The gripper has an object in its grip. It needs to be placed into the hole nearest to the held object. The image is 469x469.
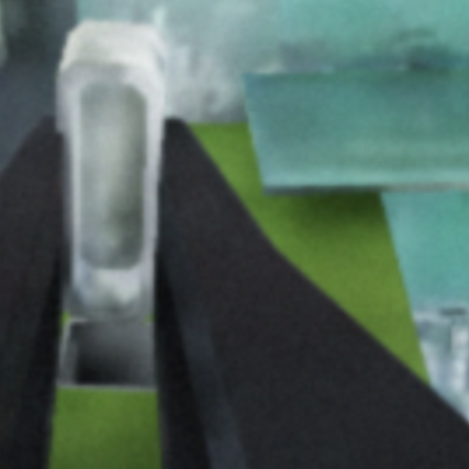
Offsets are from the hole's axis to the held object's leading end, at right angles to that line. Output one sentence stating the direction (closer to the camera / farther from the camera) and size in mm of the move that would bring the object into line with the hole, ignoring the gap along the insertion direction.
Move it 2.7 mm farther from the camera.
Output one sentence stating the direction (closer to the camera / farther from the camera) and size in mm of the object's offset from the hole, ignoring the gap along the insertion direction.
The object is 2.7 mm closer to the camera.
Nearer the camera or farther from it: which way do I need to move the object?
Farther from it.
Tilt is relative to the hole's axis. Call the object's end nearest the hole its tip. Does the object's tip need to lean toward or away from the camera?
It needs to lean toward the camera.
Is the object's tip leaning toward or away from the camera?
It's leaning away from the camera.
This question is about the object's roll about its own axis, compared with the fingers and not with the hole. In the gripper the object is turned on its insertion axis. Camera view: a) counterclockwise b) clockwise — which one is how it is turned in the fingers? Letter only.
b
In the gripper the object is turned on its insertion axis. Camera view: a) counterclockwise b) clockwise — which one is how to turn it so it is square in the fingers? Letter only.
a
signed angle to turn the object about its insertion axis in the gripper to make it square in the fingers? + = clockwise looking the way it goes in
-5°
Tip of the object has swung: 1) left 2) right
1
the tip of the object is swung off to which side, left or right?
left
